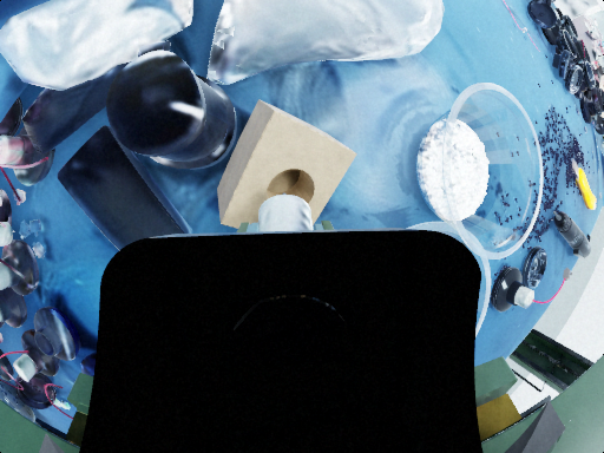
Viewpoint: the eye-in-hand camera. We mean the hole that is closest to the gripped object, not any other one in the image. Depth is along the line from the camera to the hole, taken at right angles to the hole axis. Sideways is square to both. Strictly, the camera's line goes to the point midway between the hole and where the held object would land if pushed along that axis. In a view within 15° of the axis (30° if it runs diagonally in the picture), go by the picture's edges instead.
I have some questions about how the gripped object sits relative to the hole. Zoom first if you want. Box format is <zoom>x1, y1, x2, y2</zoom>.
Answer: <zoom>220, 140, 350, 270</zoom>
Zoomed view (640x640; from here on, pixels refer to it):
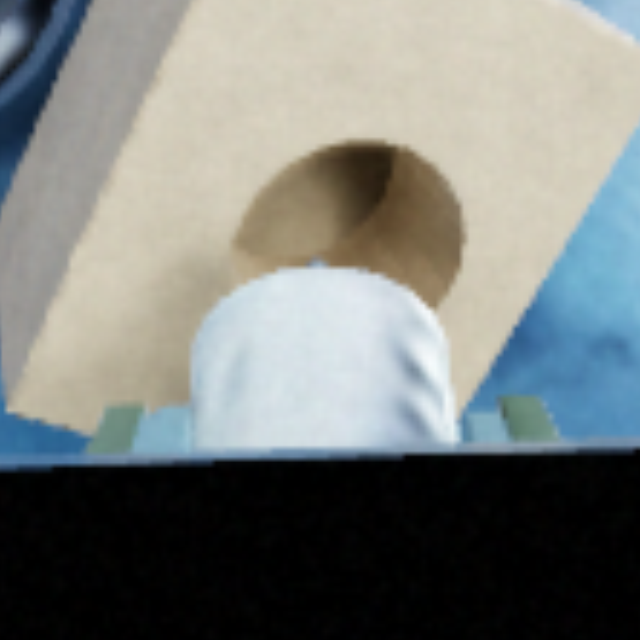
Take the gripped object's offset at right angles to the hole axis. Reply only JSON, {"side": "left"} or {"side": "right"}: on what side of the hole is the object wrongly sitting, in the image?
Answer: {"side": "left"}
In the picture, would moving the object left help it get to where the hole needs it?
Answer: No
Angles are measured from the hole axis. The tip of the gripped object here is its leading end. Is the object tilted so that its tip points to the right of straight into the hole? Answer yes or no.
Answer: yes
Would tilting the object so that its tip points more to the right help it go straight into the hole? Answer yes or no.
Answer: no
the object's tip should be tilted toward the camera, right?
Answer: no
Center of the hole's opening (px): (350, 254)
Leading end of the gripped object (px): (316, 266)
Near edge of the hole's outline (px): (295, 159)
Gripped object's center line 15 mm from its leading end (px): (319, 372)
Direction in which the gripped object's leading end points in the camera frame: [-0.07, -0.74, 0.67]
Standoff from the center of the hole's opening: 1.5 mm
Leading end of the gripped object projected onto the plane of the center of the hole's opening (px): (312, 259)
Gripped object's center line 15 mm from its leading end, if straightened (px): (358, 342)
